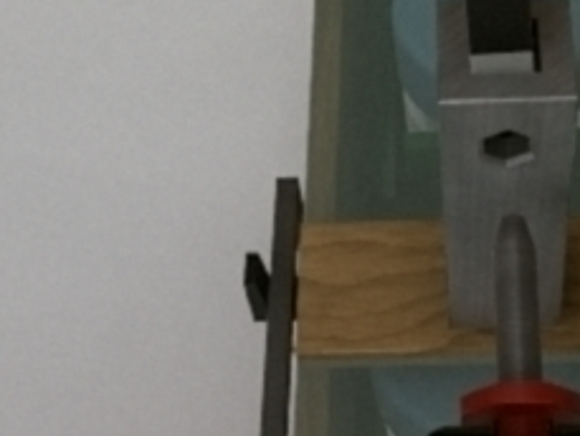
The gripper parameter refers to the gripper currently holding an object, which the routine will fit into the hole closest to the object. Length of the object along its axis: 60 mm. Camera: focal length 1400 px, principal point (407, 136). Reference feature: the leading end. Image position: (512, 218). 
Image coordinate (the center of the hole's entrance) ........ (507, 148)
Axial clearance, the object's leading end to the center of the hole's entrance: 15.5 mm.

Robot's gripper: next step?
Swing the object's rear end 5 degrees toward the camera, pivoting on its leading end. Shift the object 5 mm away from the camera. Then push it straight in.

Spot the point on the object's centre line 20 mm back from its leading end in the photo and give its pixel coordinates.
(518, 352)

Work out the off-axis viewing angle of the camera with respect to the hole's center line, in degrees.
55 degrees

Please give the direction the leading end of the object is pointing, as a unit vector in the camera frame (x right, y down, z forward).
[0.00, -0.86, 0.51]

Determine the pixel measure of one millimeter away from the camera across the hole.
3.9

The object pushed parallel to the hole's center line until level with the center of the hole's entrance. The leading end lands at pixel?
(507, 129)

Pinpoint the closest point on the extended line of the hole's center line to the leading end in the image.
(511, 237)
